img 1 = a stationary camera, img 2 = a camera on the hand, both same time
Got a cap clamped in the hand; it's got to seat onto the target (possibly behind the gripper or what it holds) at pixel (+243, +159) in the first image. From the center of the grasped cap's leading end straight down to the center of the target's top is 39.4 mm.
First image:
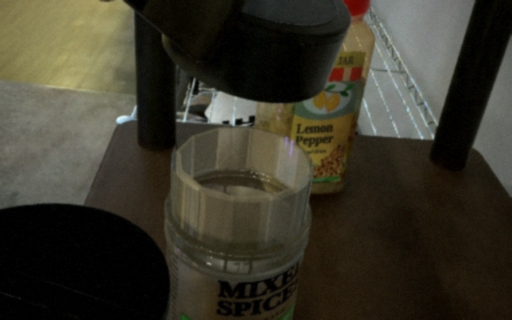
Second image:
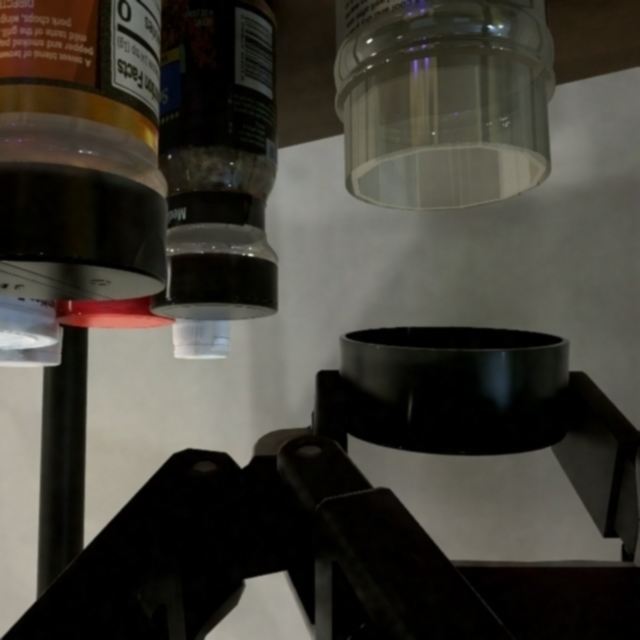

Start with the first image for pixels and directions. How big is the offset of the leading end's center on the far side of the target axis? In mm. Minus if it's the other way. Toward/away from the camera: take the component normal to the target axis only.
0.2
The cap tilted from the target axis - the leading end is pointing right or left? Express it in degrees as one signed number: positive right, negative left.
-10
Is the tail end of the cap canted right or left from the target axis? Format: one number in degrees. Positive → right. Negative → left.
10
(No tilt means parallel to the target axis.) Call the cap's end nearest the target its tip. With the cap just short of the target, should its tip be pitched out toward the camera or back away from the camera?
Out toward the camera
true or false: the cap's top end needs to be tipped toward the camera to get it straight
false
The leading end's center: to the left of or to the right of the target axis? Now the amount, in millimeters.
1.9 mm left
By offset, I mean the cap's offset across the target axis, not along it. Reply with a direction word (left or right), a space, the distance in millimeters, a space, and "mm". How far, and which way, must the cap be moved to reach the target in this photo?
right 1.9 mm
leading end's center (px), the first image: [246, 54]
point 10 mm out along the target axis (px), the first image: [245, 135]
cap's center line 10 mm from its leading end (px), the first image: [255, 26]
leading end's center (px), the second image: [450, 336]
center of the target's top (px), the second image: [445, 182]
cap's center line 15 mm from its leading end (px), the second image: [449, 397]
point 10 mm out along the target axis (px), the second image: [447, 220]
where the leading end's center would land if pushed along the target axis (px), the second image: [444, 179]
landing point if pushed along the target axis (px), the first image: [237, 158]
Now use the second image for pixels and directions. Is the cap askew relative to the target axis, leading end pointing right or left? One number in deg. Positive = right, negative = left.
3
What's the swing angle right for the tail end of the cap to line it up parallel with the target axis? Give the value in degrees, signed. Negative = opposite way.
3
